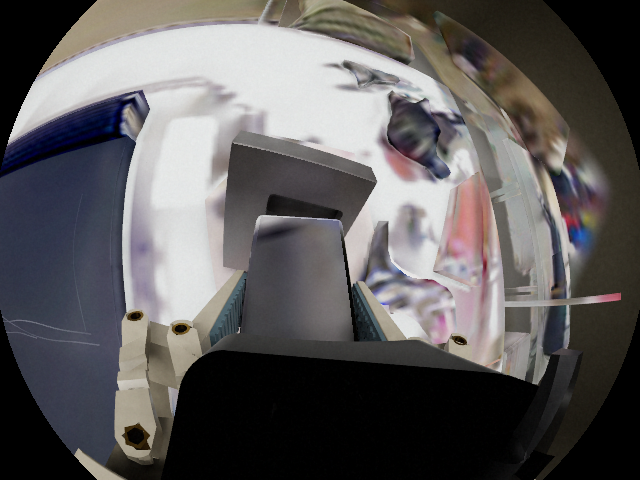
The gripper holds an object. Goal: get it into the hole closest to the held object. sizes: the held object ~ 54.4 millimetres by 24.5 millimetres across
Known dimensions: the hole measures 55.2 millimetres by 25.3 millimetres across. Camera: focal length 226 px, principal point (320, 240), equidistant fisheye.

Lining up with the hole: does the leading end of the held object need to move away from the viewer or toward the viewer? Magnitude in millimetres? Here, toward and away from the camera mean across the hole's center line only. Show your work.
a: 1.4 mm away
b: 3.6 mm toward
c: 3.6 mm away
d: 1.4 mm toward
Leading end at (298, 228), hole at (303, 215)
Gap along the axis ≈ 17.6 mm
Pushed straight in, it lands at (299, 211)
Its miss has a component of 3.8 px toward the viewer
Scale that way ≈ 1.06 px/mm
Offset = 3.8 / 1.06 = 3.6 mm
Final answer: c
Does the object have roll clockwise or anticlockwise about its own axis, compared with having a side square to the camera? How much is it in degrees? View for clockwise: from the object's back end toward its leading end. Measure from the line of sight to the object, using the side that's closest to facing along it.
clockwise, 3 deg
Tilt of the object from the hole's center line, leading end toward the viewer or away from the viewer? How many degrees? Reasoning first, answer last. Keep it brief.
If it were straight, the object would be seen about 44° from end-on
It's seen about 47° from end-on
Its back end leans 47 - 44 = 3° away from the viewer, so its leading end points toward the viewer
Final answer: toward, 3 deg
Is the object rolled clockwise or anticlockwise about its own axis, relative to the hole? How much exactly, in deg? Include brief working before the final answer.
Across its leading end, its midline runs from (259, 226) to (337, 230)
Matched to the hole, that would run from (259, 220) to (335, 235)
So it's rolled about 12° anticlockwise
Final answer: anticlockwise, 12 deg
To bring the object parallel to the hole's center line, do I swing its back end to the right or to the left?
left
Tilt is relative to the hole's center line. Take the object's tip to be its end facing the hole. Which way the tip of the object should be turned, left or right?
It should be turned to the right.
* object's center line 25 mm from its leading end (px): (298, 259)
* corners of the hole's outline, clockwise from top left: (269, 193), (344, 211), (331, 235), (263, 219)
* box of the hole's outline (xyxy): [263, 193, 344, 235]
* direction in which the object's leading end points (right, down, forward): [-0.05, -0.76, 0.64]
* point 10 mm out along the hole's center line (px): (302, 224)
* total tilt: 4 deg
